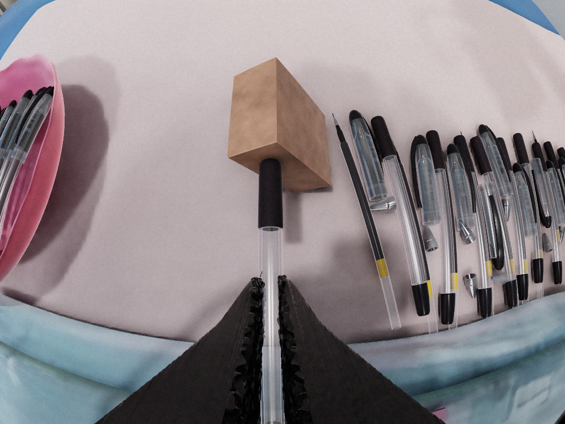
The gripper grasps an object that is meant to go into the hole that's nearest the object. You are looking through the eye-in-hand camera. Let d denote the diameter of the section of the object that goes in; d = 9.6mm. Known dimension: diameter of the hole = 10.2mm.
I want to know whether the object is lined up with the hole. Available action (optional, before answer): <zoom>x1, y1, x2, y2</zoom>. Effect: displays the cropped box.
<zoom>210, 150, 330, 270</zoom>
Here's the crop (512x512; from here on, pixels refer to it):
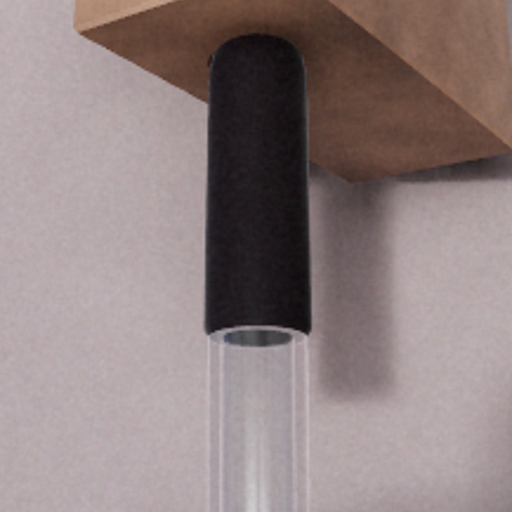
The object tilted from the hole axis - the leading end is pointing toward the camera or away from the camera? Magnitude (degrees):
Away, 3°
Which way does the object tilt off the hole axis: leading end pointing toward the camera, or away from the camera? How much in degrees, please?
Away, 3°
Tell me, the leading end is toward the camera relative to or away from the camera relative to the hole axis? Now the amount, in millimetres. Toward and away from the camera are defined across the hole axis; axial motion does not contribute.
Toward, 4.9 mm
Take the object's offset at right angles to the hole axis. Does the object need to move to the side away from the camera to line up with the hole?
Yes
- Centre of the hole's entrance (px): [257, 63]
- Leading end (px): [257, 52]
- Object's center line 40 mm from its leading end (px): [258, 463]
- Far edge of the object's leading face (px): [257, 73]
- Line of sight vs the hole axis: 66°
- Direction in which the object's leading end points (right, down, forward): [-0.01, -0.95, 0.30]
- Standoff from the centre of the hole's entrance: 1.1 mm
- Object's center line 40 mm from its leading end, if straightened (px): [261, 465]
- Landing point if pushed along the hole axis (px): [257, 42]
